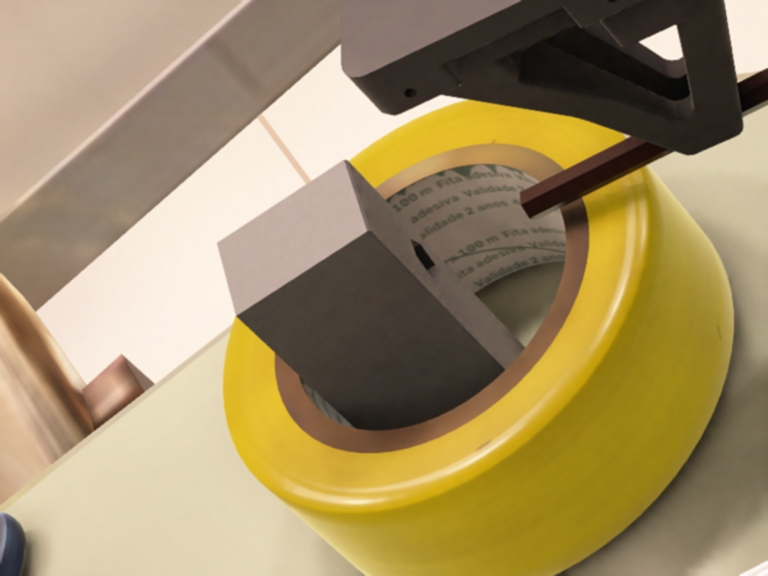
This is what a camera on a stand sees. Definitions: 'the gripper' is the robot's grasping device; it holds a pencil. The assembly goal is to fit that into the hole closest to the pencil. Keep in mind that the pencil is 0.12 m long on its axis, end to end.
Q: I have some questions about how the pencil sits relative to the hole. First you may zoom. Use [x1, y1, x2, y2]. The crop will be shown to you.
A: [340, 50, 680, 390]
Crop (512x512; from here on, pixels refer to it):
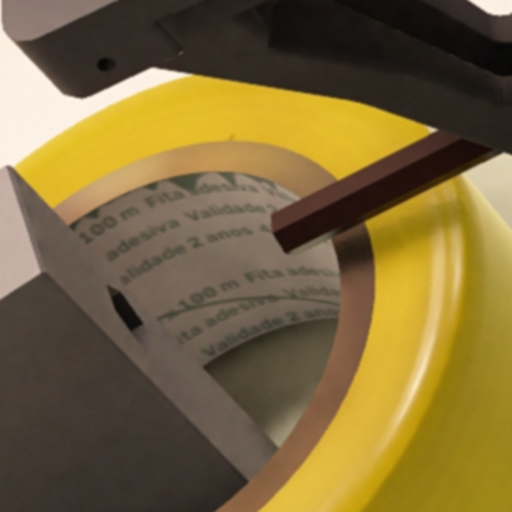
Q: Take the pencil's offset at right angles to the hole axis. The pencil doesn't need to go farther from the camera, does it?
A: No, it doesn't.
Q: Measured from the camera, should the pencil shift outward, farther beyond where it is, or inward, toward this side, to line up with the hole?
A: Inward
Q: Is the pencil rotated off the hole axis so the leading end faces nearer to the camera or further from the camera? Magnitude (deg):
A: Further, 13 degrees
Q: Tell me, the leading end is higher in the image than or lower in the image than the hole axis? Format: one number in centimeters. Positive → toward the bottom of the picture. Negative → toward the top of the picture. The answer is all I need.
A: 0.2
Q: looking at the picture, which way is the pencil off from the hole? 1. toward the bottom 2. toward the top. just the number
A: 1
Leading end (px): (283, 235)
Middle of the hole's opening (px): (129, 316)
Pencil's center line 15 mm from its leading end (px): (364, 194)
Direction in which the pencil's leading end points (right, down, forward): [-0.80, 0.40, 0.45]
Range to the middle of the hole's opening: 64.4 cm
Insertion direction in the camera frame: [-0.82, 0.52, 0.24]
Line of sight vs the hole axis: 77 degrees
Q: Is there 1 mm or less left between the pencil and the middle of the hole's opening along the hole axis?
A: No
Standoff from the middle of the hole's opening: 2.7 cm
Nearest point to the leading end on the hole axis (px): (272, 225)
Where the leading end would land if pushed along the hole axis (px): (140, 326)
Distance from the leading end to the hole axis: 0.4 cm
